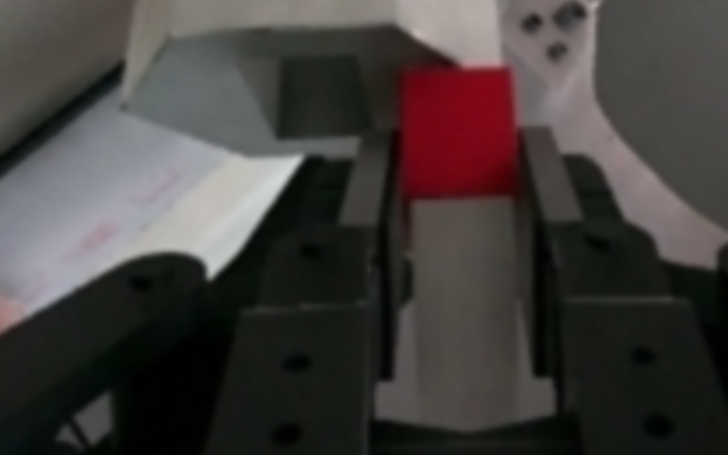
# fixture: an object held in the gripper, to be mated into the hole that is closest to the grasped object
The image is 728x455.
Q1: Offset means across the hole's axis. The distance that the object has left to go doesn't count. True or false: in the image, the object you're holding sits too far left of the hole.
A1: False
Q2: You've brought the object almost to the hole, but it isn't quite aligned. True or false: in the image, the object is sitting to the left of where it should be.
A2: False
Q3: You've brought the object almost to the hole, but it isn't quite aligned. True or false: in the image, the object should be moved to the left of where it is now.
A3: True
